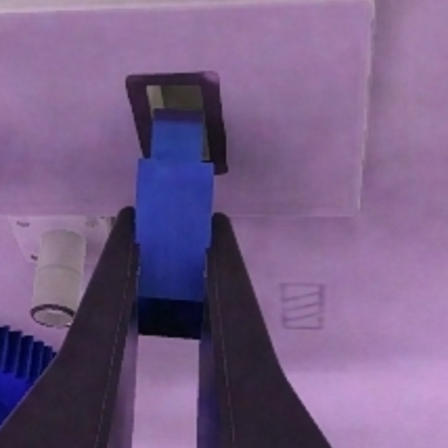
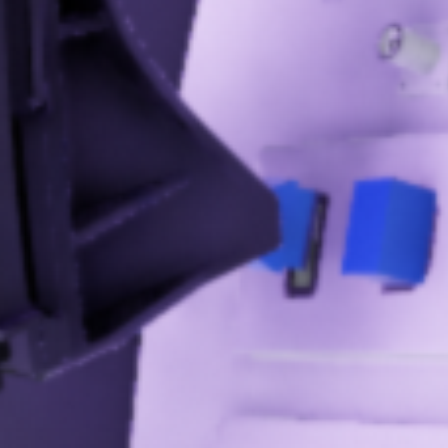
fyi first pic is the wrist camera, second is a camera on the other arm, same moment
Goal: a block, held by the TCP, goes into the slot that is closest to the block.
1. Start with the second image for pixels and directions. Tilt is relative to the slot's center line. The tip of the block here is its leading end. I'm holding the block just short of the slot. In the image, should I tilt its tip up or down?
Down
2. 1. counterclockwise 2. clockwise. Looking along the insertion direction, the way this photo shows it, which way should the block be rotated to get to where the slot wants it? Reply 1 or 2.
1
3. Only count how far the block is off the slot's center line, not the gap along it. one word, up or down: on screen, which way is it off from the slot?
up
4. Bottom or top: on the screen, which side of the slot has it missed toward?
top
